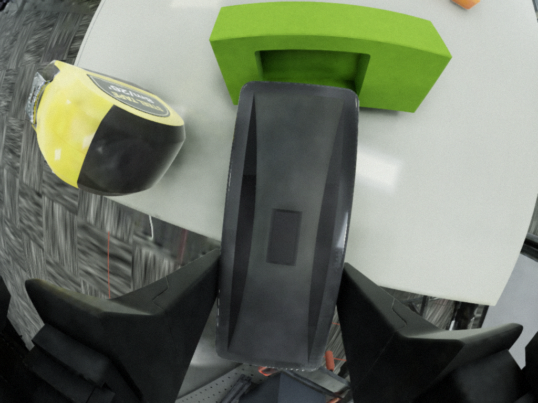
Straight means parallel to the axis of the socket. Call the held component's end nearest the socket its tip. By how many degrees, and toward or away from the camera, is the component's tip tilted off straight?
14 degrees, toward the camera.

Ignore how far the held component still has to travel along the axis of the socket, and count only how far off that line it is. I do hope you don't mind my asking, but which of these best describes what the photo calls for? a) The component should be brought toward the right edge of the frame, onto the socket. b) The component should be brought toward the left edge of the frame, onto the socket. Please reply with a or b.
a

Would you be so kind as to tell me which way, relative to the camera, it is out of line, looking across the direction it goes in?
Away from the camera

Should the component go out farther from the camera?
No

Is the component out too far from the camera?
Yes

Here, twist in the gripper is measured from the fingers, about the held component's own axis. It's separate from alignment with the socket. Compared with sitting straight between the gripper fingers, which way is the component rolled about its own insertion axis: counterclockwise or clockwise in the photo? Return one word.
counterclockwise

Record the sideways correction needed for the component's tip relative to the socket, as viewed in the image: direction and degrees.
Left, 6°
